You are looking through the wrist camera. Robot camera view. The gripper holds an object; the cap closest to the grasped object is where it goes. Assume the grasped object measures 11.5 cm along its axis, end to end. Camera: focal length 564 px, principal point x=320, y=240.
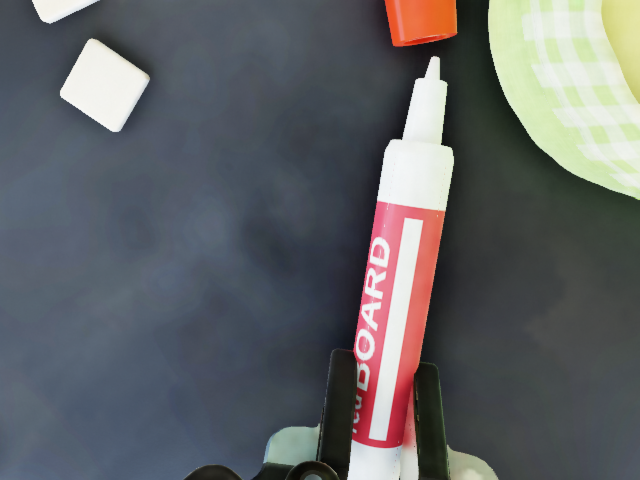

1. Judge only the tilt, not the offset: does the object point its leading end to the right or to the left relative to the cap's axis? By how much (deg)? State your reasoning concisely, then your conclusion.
Leading end at x=435, y=57
50 mm back along its center line: x=403, y=249
If it were straight, that would be at x=456, y=246
The difference has a component of 51.7 px to the left
At about 3.78 px/mm, that's 51.7 / 3.78 = 13.7 mm
Its tail end leans asin(13.7 / 50) = 16° that way, so its leading end points to the right
=> right, 16°

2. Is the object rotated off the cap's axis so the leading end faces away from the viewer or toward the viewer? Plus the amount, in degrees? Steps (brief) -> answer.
If it were straight, the object would be seen about 86° from end-on
It's seen about 78° from end-on
Its tail end leans 86 - 78 = 8° toward the viewer, so its leading end points away from the viewer
=> away, 8°
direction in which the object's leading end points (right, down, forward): [0.14, -0.98, -0.12]
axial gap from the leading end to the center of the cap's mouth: 4.6 mm
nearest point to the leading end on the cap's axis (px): x=426, y=58
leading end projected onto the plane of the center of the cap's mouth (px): x=433, y=38
